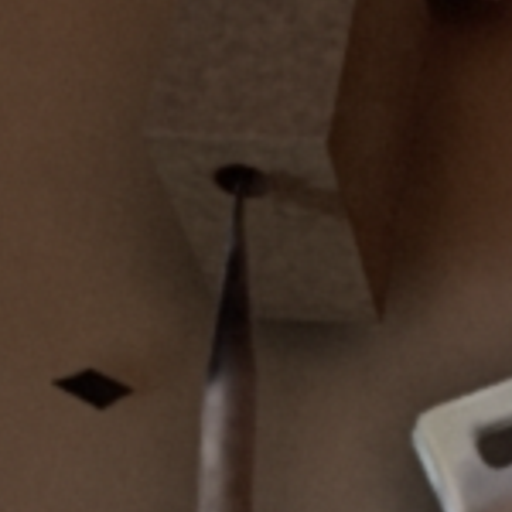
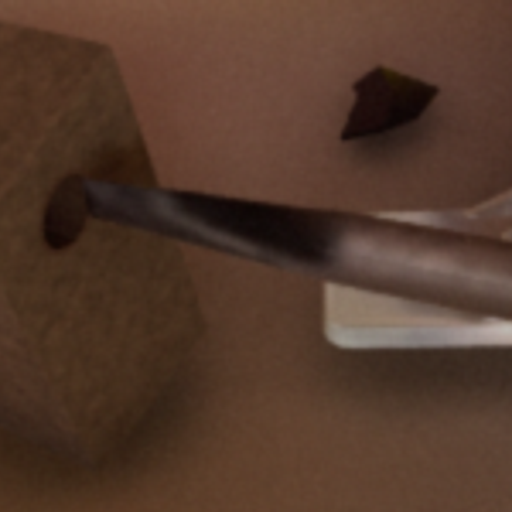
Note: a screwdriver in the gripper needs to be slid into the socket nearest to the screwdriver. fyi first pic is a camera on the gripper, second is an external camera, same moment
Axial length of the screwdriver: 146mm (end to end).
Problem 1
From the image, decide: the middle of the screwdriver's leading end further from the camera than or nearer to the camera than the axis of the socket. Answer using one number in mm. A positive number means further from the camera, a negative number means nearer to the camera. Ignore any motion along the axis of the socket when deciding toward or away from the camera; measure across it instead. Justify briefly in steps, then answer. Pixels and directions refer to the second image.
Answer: The second image: leading end at x=87, y=198, socket at x=67, y=212
The first image: leading end at x=240, y=191, socket at x=243, y=181
Let g be the gap along the axis, d the offset away from the second image's camera, and s the offset downward in the second image
s ≈ -1.4 mm
In the second image it looks 1.1 mm out along the axis: 0.83 g + 0.56 d = 1.1
In the first image it looks -0.1 mm across the axis (right is positive): 0.76 d - 0.65 s = -0.1
Solving: g = 2.2 mm, d = -1.3 mm
Answer: -1.3
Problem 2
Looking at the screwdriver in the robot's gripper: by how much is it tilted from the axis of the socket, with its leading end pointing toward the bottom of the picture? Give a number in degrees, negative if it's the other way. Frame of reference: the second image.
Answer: 5
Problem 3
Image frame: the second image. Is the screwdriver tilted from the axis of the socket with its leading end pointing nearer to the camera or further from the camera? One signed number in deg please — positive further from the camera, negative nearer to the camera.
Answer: -7
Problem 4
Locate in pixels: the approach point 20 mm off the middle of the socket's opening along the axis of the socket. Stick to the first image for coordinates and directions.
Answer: x=200, y=369
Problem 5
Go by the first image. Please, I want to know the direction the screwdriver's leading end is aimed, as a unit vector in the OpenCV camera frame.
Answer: [-0.03, -0.79, 0.61]
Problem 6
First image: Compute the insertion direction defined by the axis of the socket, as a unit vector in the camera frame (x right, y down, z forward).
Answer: [0.12, -0.76, 0.64]
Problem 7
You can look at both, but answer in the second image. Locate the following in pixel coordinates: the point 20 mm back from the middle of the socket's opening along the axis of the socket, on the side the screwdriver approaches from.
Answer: x=292, y=285
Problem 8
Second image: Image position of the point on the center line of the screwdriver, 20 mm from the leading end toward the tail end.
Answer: x=345, y=248
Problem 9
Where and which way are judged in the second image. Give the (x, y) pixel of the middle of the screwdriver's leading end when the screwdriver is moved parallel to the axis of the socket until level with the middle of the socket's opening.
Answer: x=64, y=190
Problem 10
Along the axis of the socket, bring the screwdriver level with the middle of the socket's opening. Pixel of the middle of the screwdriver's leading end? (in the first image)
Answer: x=244, y=171
